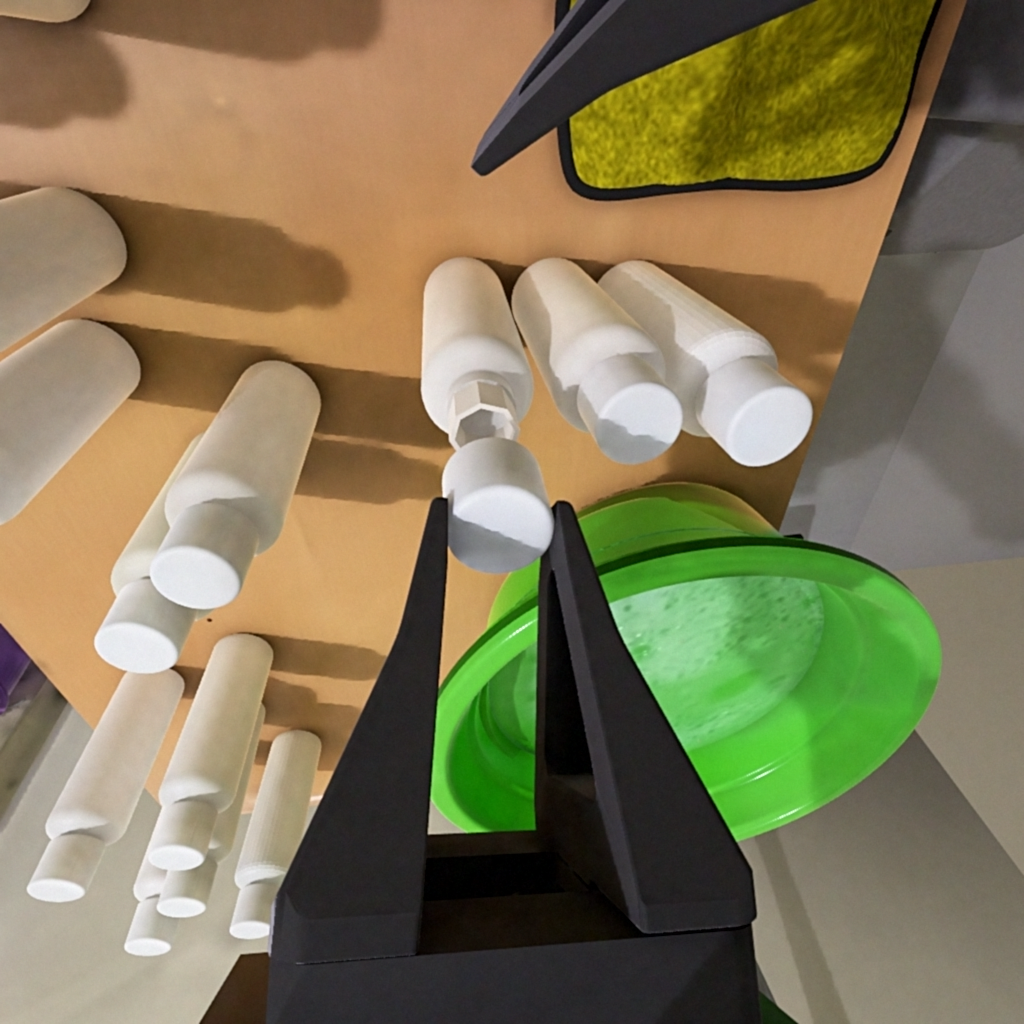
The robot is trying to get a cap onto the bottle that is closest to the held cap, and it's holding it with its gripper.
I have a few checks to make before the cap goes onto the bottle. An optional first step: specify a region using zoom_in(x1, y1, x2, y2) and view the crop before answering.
zoom_in(350, 360, 590, 600)
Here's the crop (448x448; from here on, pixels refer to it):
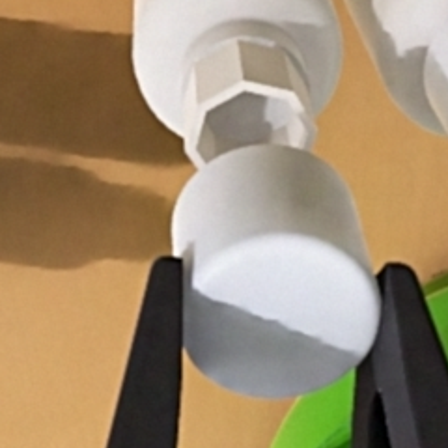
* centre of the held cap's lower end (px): (265, 224)
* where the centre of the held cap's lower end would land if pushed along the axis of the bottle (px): (253, 151)
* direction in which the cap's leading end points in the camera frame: [-0.12, -0.58, 0.81]
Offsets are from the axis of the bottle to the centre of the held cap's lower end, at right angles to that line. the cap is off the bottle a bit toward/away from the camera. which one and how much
away, 2 mm
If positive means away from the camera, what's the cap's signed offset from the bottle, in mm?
+2 mm
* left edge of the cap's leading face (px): (173, 238)
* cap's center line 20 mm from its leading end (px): (279, 311)
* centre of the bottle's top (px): (252, 141)
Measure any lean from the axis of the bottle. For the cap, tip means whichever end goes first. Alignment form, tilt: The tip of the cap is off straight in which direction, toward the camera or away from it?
The tip is off straight by 2° away from the camera.
